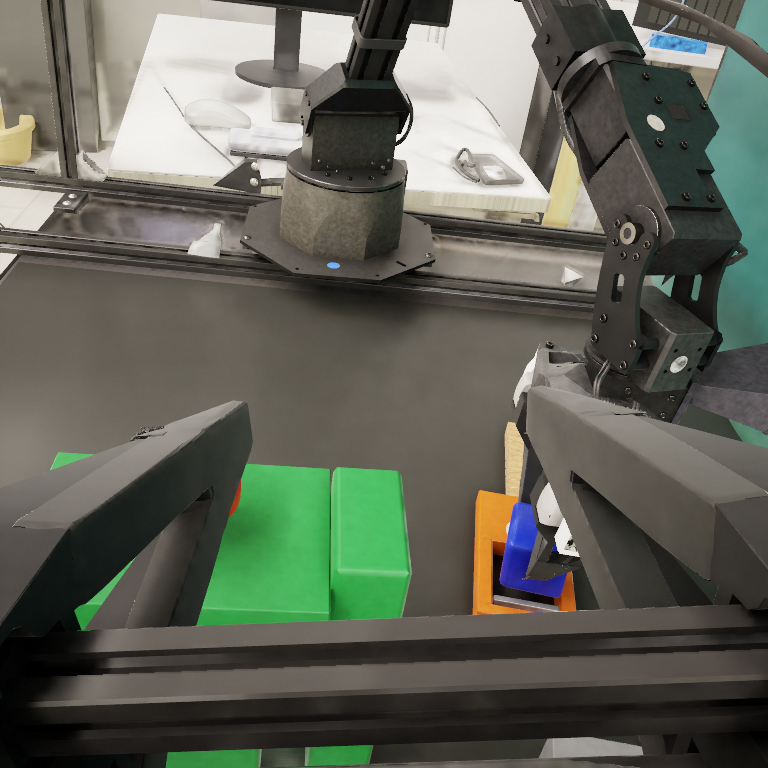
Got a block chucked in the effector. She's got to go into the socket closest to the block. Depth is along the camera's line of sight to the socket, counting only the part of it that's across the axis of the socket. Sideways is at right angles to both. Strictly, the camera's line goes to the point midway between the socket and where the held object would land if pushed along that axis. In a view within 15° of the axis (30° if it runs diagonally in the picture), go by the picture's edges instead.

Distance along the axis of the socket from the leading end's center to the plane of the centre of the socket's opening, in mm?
3.4 mm
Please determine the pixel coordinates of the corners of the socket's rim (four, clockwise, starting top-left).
[492, 539], [556, 551], [562, 616], [491, 604]
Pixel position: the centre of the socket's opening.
[525, 576]
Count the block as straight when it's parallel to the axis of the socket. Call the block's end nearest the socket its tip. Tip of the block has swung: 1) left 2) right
2
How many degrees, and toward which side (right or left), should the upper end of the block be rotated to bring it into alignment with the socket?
5° to the right
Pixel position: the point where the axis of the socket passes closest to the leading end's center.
[527, 573]
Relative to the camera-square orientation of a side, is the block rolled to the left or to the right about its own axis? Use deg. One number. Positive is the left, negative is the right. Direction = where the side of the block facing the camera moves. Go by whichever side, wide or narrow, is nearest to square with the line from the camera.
-3
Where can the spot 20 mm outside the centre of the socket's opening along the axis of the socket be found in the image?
[533, 555]
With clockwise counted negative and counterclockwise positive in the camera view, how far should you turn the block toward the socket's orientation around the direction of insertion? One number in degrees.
+8°
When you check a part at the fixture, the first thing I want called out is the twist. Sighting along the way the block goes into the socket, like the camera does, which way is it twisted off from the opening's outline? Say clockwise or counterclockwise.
clockwise
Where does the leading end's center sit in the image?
[532, 570]
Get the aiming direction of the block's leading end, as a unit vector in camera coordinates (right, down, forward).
[-0.03, 0.82, 0.57]
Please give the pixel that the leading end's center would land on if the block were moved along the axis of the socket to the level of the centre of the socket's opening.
[531, 574]
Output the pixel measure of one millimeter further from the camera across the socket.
1.1
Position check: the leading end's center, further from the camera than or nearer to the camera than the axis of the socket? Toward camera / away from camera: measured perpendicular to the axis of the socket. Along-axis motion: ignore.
further
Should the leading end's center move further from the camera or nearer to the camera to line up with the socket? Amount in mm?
nearer, 3.8 mm
